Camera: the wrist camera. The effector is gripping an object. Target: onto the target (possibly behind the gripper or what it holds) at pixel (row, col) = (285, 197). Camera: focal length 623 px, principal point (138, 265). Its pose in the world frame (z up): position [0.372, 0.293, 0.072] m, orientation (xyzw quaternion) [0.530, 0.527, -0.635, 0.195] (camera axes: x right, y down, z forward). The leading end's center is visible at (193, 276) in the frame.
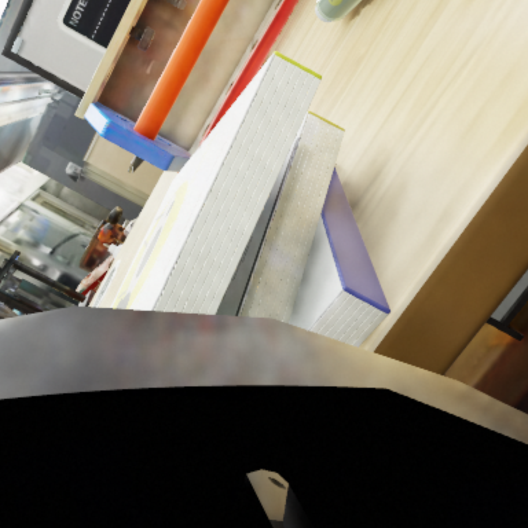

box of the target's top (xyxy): [107, 107, 309, 429]
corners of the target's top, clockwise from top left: (309, 107), (219, 371), (107, 429), (185, 240)
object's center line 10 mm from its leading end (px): (163, 261)
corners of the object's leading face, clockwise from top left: (204, 196), (327, 78), (172, 431), (105, 407)
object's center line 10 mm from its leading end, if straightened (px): (163, 260)
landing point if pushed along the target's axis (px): (217, 289)
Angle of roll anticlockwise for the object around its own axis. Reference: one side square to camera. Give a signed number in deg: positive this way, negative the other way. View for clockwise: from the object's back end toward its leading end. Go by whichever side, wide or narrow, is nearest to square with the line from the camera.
15
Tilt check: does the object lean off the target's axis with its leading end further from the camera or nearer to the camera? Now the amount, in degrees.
1° nearer
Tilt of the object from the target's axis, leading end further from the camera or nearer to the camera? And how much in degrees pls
1° nearer
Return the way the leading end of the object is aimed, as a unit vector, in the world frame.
[0.00, 0.03, -1.00]
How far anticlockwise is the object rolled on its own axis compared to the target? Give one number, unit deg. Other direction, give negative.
-14
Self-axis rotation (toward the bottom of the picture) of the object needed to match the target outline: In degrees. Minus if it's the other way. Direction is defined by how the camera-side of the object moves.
-14
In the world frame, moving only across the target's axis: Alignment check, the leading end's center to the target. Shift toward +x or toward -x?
-x
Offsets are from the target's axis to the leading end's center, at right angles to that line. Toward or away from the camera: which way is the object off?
Toward the camera
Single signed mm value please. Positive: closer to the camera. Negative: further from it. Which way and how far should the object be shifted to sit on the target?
-26.9
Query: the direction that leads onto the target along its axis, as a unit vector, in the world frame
[0.00, 0.00, -1.00]
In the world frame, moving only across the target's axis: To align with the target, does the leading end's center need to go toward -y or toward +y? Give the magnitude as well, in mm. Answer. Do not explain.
24.4 mm -y
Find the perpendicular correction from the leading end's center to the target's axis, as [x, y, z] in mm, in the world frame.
[-11.5, -24.4, 0.0]
